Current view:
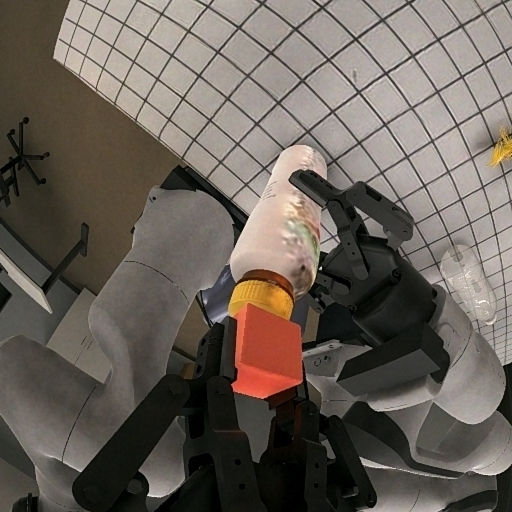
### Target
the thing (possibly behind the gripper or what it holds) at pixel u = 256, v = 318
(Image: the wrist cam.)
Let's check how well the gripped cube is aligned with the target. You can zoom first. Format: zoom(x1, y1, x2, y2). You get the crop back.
zoom(190, 290, 320, 420)
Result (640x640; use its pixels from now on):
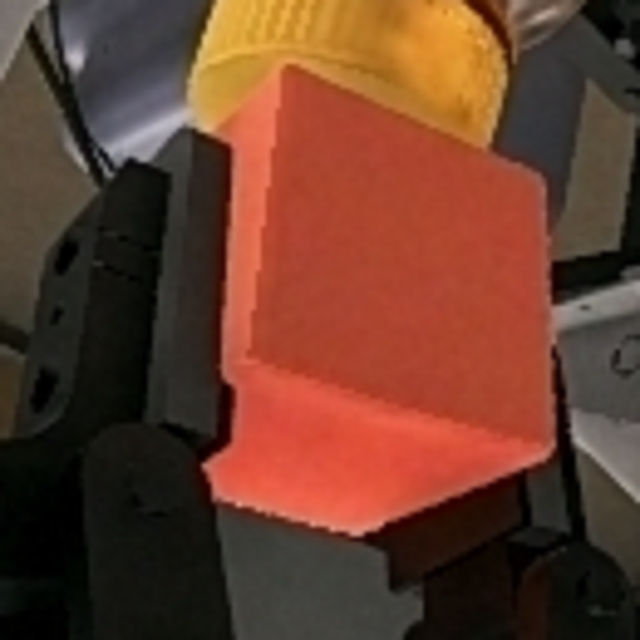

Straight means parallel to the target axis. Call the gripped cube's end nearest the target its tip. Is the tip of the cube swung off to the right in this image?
No.

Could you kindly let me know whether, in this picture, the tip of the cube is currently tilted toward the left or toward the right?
The tip is tilted toward the left.

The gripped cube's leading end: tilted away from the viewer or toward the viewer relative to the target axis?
away

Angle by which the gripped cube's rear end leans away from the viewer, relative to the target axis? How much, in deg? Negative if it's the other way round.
-8

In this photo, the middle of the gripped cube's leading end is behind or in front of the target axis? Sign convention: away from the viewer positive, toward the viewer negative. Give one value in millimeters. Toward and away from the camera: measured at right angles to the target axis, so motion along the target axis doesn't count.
-5.2

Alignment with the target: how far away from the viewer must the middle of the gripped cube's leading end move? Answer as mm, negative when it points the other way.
+5.2

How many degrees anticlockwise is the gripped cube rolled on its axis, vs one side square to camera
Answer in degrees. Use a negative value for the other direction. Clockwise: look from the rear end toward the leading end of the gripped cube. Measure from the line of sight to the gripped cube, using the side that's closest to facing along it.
-31

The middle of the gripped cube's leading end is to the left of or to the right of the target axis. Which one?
right

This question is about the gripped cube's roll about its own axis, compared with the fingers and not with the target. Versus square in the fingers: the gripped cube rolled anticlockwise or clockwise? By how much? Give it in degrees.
anticlockwise, 1°
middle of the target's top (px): (329, 142)
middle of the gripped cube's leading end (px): (335, 189)
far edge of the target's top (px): (311, 203)
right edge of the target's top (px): (474, 185)
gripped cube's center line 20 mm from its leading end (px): (323, 340)
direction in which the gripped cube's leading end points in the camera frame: [0.07, -0.64, 0.77]
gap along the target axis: 8.6 mm
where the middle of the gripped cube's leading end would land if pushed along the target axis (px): (354, 128)
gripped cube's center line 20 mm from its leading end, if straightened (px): (287, 342)
